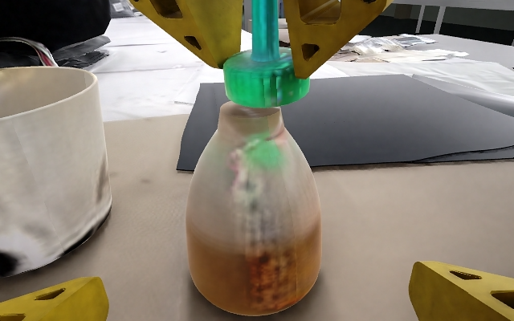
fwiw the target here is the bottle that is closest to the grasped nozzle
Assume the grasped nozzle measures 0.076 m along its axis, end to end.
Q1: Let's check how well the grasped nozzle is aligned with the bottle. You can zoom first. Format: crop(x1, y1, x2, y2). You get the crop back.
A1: crop(220, 0, 380, 160)
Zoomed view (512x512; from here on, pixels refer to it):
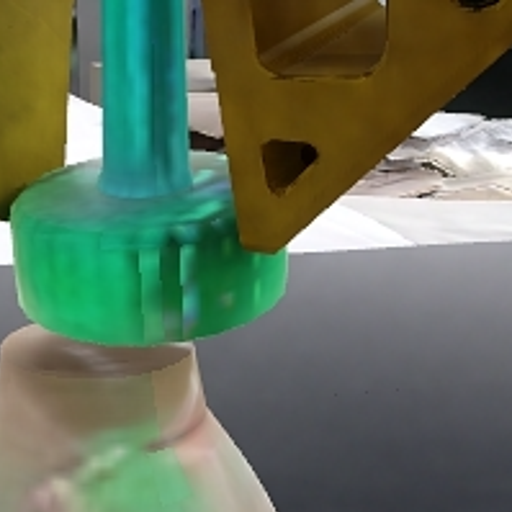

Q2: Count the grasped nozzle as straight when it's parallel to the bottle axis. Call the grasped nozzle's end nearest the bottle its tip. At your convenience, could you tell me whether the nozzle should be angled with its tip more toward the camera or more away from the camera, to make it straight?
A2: Toward

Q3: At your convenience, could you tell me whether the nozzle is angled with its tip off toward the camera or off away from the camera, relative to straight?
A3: Away

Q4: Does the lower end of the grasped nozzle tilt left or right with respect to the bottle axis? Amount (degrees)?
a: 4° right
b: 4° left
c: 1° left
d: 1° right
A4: a

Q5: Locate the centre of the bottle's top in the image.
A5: [97, 343]

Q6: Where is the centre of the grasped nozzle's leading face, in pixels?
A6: [151, 290]

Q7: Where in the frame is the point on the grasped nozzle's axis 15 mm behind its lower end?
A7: [144, 163]

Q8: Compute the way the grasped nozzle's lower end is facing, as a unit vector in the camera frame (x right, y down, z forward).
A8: [0.08, 0.81, 0.58]

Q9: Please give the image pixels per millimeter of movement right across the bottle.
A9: 8.0

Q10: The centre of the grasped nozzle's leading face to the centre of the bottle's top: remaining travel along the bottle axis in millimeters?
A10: 6.9 mm

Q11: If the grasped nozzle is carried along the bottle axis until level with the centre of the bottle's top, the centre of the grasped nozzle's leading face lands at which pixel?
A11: [151, 345]
